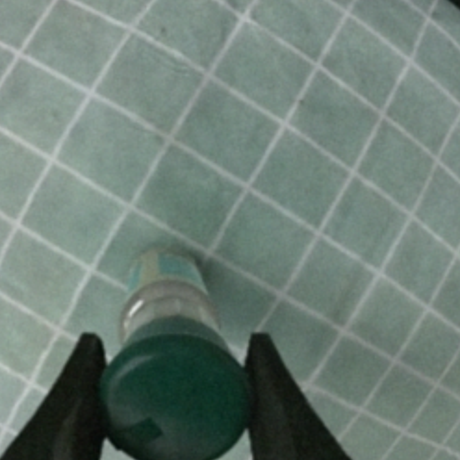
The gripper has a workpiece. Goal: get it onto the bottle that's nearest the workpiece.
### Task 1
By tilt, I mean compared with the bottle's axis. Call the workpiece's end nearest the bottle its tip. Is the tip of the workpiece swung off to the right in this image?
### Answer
Yes.
